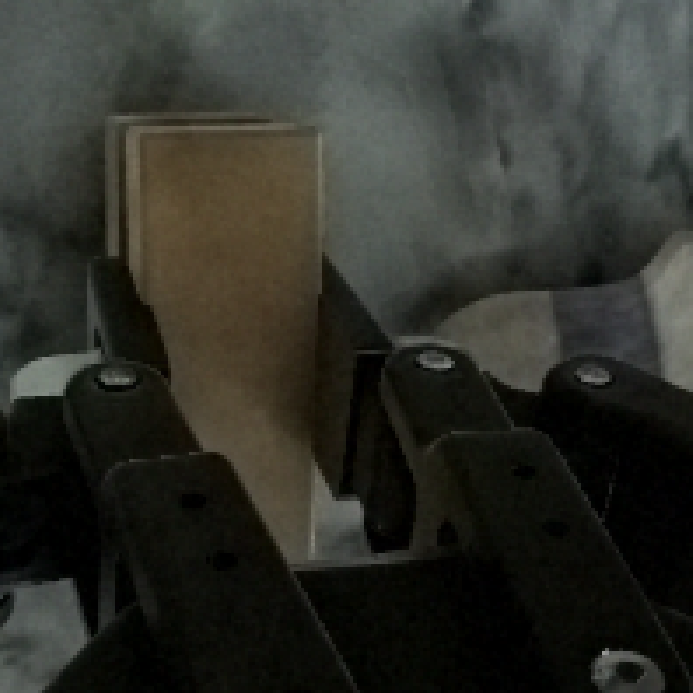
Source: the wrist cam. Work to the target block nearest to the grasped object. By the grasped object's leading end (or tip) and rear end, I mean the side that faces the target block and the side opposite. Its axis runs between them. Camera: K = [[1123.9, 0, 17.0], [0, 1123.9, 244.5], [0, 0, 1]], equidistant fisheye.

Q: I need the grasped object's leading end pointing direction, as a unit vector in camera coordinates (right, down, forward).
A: [-0.03, -0.15, 0.99]

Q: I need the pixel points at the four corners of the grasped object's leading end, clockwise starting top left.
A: (124, 127), (294, 122), (285, 601), (131, 613)

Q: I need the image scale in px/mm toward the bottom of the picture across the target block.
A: 6.1

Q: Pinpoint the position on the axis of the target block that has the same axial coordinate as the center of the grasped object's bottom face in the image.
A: (216, 377)

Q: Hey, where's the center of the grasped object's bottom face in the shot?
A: (213, 380)

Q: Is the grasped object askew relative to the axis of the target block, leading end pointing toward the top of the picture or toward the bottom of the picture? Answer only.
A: Down

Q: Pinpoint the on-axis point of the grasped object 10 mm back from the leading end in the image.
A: (226, 399)

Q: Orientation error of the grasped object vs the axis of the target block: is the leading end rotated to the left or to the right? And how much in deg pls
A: Right, 2.2°

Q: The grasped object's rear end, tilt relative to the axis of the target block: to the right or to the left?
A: Left

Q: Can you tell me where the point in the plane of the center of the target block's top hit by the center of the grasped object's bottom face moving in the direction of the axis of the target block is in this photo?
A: (195, 357)

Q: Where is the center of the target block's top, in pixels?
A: (198, 354)

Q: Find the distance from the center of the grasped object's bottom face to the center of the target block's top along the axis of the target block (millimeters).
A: 12.2 mm

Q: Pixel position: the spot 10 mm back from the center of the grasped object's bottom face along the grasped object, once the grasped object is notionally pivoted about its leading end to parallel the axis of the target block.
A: (229, 401)
